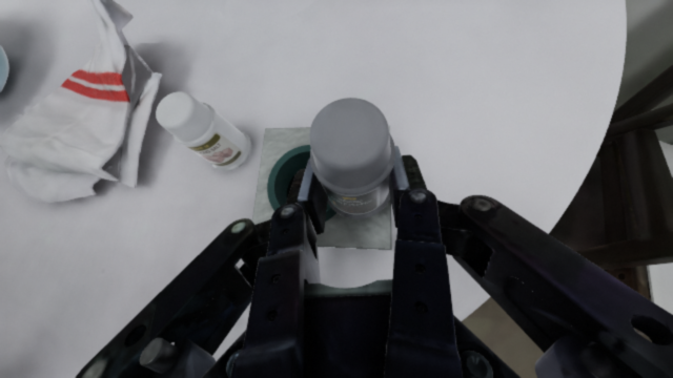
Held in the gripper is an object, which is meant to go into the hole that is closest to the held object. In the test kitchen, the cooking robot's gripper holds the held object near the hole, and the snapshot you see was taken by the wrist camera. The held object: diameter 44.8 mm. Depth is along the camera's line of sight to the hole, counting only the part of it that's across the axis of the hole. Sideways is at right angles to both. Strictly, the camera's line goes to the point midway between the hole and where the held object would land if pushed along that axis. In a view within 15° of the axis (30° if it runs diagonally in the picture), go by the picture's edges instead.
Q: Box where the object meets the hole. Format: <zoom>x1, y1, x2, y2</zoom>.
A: <zoom>240, 40, 500, 300</zoom>
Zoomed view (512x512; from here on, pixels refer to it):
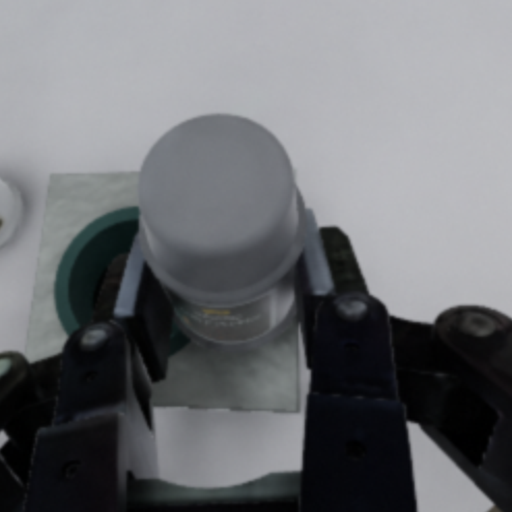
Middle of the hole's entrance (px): (133, 282)
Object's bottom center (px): (232, 285)
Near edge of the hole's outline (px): (163, 342)
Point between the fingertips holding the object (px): (225, 251)
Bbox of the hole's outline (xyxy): [68, 219, 201, 351]
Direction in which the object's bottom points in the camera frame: [0.14, 0.28, 0.95]
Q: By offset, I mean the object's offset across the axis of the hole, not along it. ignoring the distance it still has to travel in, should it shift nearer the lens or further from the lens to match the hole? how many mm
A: further from the lens, 19.6 mm
